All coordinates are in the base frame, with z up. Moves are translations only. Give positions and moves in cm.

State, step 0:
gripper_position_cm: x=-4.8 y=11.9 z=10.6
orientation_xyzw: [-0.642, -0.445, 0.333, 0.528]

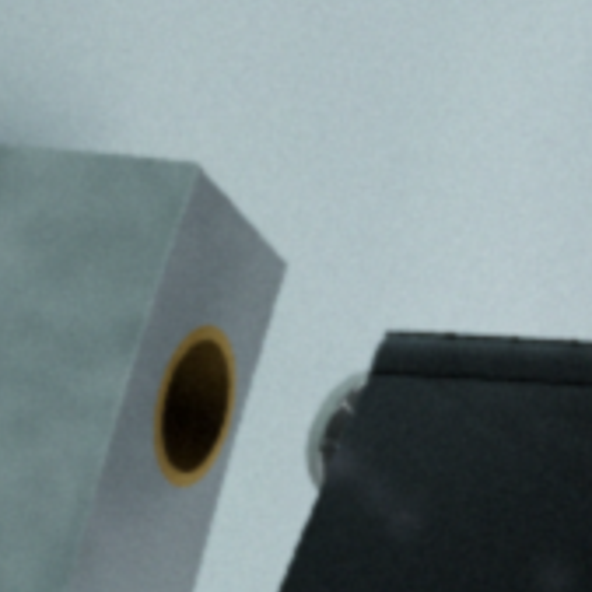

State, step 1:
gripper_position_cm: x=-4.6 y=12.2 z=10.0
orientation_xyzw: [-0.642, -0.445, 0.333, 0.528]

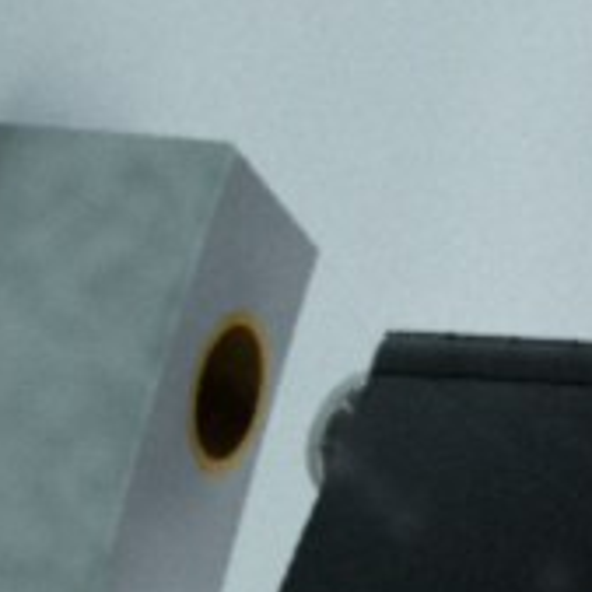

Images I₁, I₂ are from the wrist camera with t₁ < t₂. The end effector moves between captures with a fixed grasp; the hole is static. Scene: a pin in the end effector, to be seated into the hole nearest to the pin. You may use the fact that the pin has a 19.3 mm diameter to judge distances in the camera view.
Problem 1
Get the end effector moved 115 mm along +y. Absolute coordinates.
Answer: x=-4.6 y=23.7 z=10.0

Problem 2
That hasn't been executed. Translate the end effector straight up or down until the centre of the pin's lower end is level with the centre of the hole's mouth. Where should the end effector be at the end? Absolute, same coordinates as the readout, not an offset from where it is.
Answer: x=-4.6 y=12.2 z=7.6
